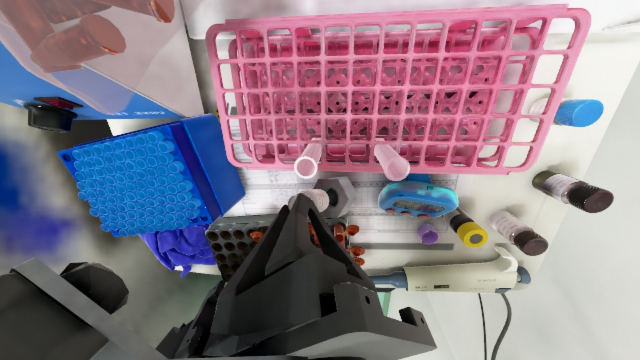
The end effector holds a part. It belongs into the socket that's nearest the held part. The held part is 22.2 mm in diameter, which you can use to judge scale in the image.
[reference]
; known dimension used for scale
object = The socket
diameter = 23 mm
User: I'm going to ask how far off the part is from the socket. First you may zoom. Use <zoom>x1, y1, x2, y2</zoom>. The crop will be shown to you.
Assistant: <zoom>280, 170, 380, 270</zoom>
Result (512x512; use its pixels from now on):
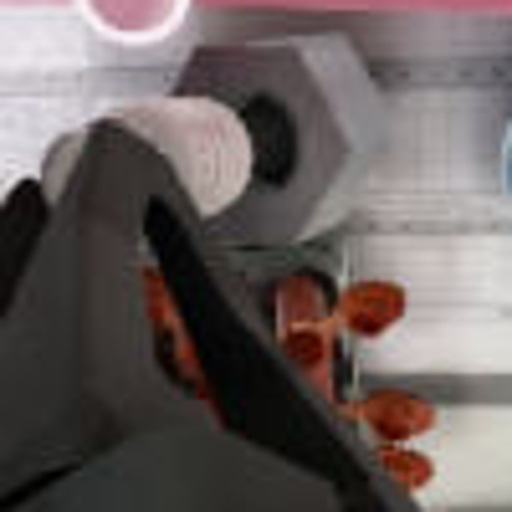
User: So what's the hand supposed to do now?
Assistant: Tilt the part's tail end 4° closer to the camera, pivoting on its leading end. Move the part 3.8 mm closer to the camera. Then push it straight in.
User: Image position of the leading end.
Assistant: (202, 154)
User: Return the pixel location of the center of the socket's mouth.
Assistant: (243, 144)
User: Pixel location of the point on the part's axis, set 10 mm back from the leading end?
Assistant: (177, 159)
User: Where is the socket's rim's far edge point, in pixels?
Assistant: (191, 153)
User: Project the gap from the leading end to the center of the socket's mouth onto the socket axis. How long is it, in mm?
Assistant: Can't tell exactly from this far: roughly 8 to 30 mm. A closer look would settle it.
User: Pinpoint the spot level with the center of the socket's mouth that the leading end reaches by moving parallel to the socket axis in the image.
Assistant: (226, 149)
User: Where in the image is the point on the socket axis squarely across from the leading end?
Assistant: (220, 148)
